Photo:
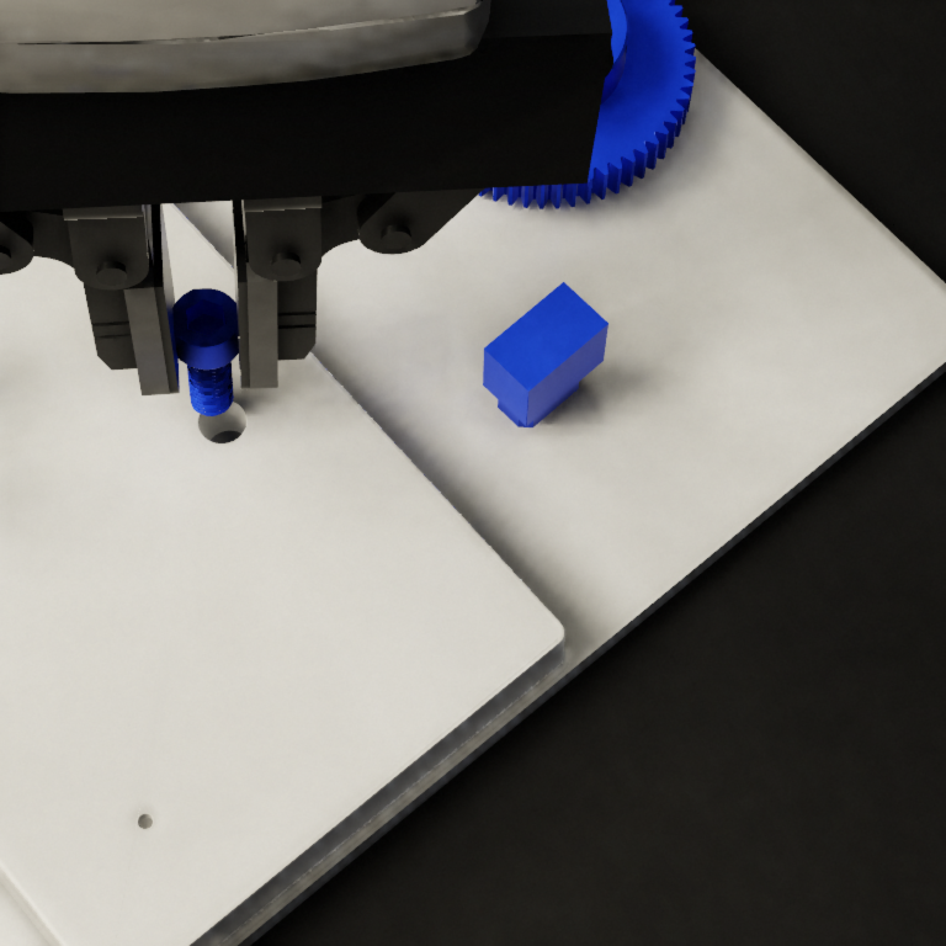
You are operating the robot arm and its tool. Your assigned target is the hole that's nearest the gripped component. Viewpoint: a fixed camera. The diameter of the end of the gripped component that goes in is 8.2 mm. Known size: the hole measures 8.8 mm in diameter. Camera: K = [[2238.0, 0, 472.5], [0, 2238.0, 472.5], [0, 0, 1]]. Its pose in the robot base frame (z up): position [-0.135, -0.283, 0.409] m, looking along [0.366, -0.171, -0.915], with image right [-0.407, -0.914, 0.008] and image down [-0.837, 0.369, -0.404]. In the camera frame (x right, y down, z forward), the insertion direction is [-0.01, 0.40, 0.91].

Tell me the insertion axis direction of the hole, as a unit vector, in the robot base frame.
[0.00, 0.00, -1.00]

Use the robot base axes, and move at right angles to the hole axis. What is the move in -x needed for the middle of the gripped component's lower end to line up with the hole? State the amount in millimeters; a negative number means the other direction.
4

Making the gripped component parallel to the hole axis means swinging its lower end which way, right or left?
right

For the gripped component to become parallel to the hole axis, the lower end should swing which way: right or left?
right

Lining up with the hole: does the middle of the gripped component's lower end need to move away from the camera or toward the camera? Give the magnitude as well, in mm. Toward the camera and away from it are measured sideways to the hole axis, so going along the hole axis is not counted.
toward, 4 mm

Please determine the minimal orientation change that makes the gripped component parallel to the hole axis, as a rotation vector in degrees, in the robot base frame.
[-5, -3, 0]

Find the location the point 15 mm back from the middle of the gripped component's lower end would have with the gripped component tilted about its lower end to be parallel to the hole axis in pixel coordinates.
(203, 362)

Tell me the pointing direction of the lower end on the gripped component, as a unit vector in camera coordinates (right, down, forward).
[-0.06, 0.48, 0.87]

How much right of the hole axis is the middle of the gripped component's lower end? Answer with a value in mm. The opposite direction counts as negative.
-1

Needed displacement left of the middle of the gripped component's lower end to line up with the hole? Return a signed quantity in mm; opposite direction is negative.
-1

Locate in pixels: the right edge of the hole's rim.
(245, 416)

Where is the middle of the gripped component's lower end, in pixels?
(211, 397)

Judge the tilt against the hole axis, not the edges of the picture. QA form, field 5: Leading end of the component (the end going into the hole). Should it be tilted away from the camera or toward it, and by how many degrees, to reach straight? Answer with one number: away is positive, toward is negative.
4°

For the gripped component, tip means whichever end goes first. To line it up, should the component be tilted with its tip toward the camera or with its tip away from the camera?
Tilt it 4° with its tip away from the camera.

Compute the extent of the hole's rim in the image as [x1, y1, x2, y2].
[199, 400, 245, 442]

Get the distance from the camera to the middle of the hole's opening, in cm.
43.0 cm

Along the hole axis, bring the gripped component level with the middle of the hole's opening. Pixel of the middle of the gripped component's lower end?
(213, 405)

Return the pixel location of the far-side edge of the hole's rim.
(217, 400)

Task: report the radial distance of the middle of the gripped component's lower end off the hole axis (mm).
4 mm

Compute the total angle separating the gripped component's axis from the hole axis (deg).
6°
